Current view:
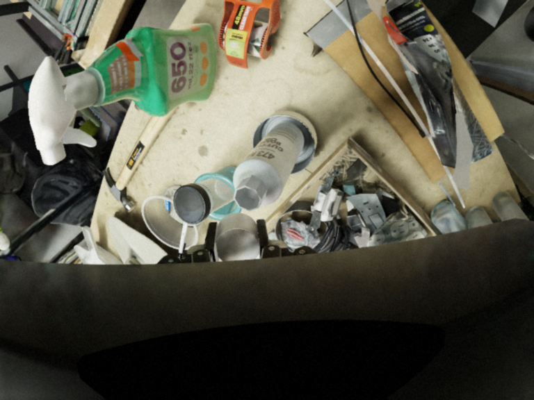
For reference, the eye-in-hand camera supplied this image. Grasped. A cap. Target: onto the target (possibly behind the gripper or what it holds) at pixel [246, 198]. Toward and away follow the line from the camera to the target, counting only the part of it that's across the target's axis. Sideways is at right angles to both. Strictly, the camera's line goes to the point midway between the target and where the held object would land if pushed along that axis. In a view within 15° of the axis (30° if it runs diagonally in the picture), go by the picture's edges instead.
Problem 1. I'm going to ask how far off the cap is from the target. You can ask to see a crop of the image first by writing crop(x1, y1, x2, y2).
crop(200, 170, 300, 270)
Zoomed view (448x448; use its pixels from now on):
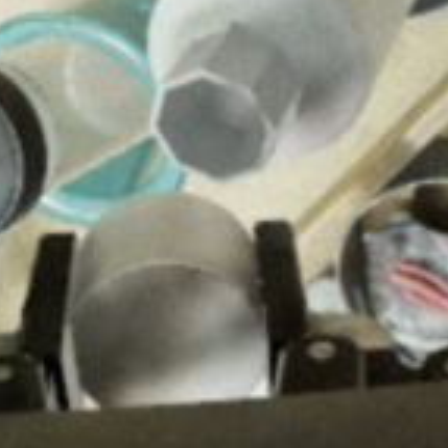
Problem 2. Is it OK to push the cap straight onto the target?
Not yet. Tilt the cap's rear end 14 degrees left and 19 degrees away from the camera, pivoting on its leading end. Shift the cap 8 mm left and 2 mm toward the camera. Then push it straight on.
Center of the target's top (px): [210, 129]
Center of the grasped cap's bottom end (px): [168, 271]
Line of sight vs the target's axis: 38 degrees
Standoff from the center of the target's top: 39 mm
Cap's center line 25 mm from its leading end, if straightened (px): [112, 364]
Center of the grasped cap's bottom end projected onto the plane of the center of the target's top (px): [238, 155]
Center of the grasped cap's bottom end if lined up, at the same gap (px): [135, 242]
